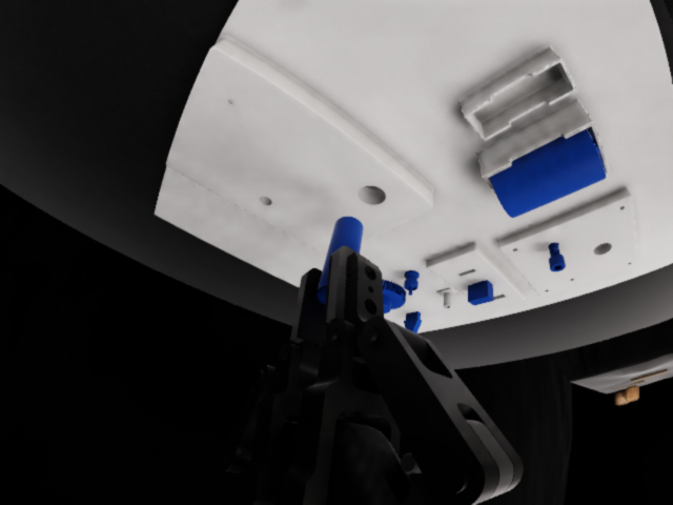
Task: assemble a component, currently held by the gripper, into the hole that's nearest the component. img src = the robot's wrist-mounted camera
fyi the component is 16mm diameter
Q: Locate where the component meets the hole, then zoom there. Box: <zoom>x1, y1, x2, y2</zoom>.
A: <zoom>290, 160, 410, 280</zoom>
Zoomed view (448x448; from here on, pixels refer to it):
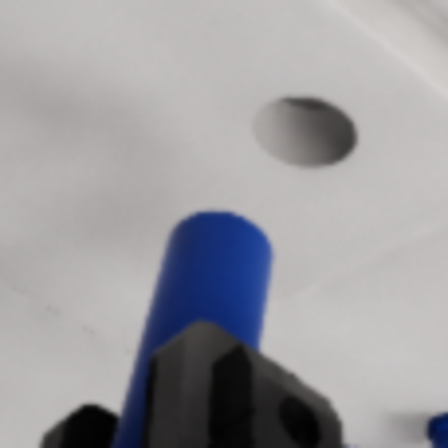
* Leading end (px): (220, 251)
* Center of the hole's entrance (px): (303, 133)
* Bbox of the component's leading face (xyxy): [166, 208, 274, 292]
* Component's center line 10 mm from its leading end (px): (210, 296)
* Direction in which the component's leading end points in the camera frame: [0.16, -0.69, 0.70]
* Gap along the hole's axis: 0.025 m
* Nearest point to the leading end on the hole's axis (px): (285, 257)
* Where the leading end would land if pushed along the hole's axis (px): (243, 129)
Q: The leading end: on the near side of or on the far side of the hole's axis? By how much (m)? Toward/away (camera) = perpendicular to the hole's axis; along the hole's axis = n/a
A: Far side, 0.001 m
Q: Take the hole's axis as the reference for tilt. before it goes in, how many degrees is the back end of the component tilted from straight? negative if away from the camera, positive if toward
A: +15°
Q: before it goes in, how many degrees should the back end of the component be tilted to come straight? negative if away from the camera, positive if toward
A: -15°
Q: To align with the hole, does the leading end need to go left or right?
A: Right
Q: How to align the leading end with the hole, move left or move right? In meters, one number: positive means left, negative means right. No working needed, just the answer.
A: -0.010
